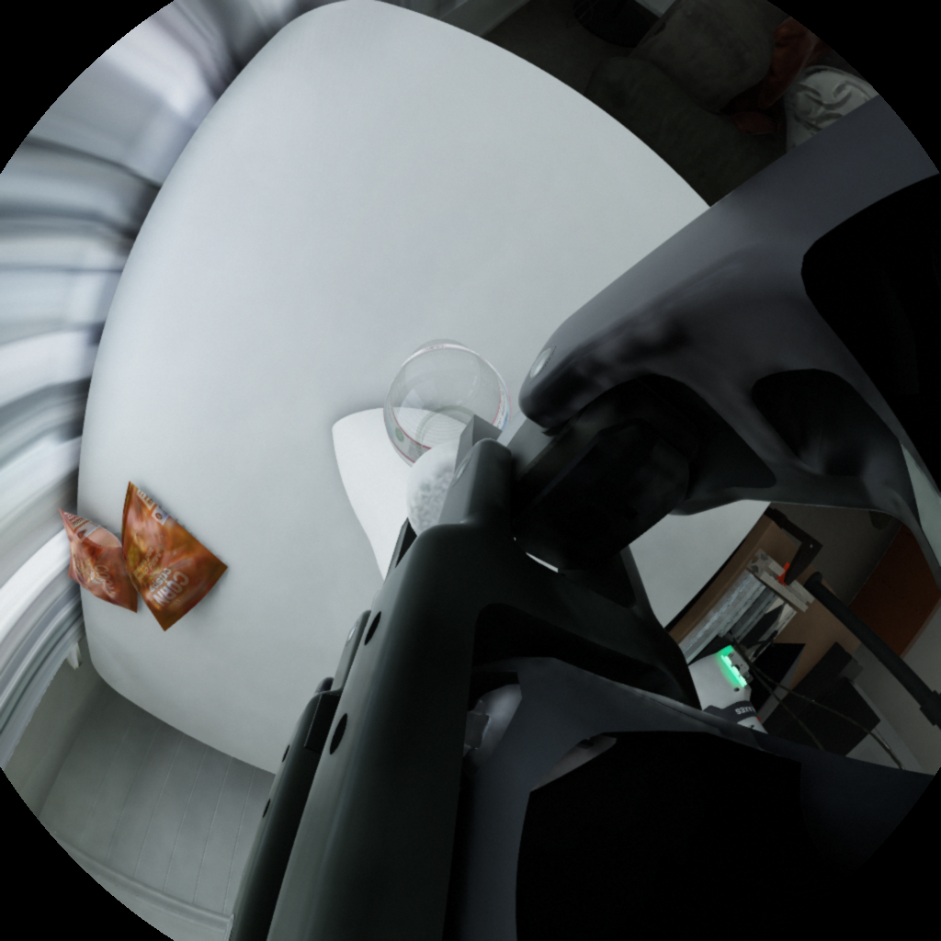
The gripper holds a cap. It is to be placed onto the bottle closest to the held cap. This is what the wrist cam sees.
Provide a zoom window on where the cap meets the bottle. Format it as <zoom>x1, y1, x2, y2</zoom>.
<zoom>330, 360, 550, 580</zoom>
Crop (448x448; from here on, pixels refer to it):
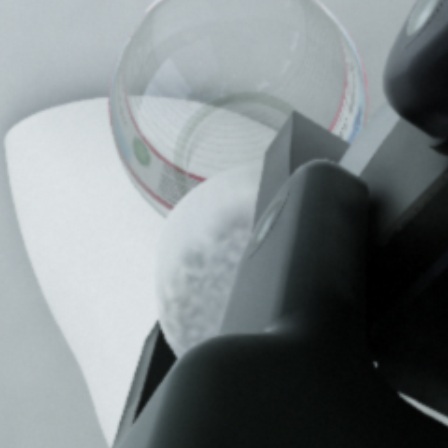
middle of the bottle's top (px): [249, 182]
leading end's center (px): [262, 261]
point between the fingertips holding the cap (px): [286, 270]
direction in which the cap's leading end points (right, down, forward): [-0.17, -0.47, 0.87]

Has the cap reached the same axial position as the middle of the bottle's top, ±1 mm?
no
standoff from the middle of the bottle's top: 36.9 mm
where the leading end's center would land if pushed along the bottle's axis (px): [249, 171]

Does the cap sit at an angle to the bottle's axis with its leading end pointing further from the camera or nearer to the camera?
nearer

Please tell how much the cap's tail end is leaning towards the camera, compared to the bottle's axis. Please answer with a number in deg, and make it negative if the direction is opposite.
-7

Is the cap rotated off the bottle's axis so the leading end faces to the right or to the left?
left

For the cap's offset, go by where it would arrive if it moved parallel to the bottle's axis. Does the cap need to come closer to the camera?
No.

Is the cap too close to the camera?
Yes.
